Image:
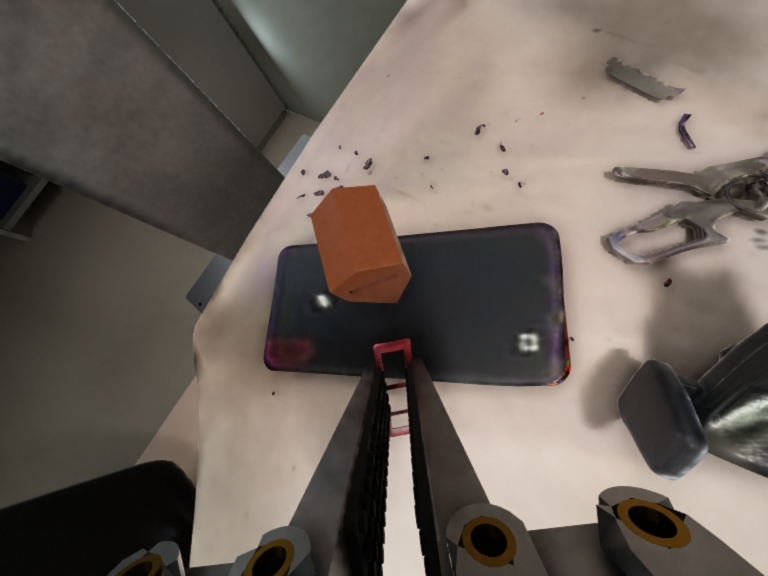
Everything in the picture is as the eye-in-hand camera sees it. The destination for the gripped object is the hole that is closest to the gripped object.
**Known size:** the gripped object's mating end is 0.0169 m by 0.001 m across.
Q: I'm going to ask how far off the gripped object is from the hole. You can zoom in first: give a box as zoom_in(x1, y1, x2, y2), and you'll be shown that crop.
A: zoom_in(230, 220, 500, 490)
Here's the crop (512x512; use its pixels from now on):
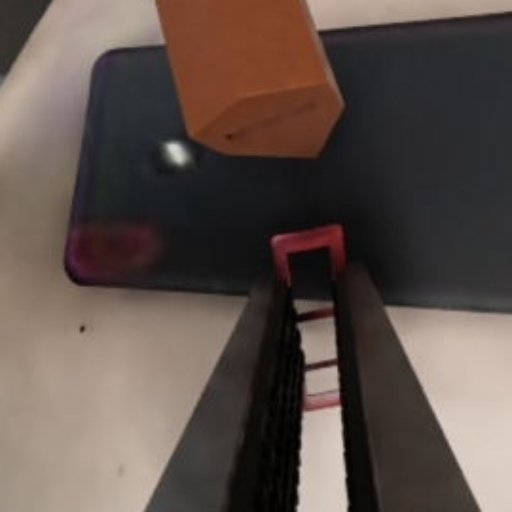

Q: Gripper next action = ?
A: Swing the gripped object's back end 7° right and 14° closer to the camera, pivoting on its leading end. Twist it 6° counterclockwise, as seen from its back end. Shift the gripped object 12.9 mm closer to the camera. Then push it straight in.

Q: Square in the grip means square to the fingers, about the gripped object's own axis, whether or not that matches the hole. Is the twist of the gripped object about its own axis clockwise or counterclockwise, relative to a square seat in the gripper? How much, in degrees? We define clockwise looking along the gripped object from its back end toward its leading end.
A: counterclockwise, 3°

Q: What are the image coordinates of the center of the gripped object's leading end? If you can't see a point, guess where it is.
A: x=305, y=229

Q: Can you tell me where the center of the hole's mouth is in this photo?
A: x=270, y=122

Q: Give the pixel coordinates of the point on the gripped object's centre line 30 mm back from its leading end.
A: x=330, y=363

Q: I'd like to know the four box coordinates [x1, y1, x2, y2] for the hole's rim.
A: [223, 101, 317, 141]

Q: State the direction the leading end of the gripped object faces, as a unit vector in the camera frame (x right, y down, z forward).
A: [-0.18, -0.98, 0.09]

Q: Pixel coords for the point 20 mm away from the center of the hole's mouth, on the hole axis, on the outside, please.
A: x=297, y=208

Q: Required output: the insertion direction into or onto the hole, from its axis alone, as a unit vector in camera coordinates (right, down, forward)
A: [-0.29, -0.90, 0.32]

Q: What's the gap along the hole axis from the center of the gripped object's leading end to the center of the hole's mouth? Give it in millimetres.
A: 22.9 mm

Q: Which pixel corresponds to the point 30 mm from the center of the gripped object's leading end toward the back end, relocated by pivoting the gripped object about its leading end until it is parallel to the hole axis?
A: x=348, y=367

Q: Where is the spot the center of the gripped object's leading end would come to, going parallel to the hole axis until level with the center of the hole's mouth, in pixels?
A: x=277, y=138

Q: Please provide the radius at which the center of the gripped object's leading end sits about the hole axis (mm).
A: 12.9 mm
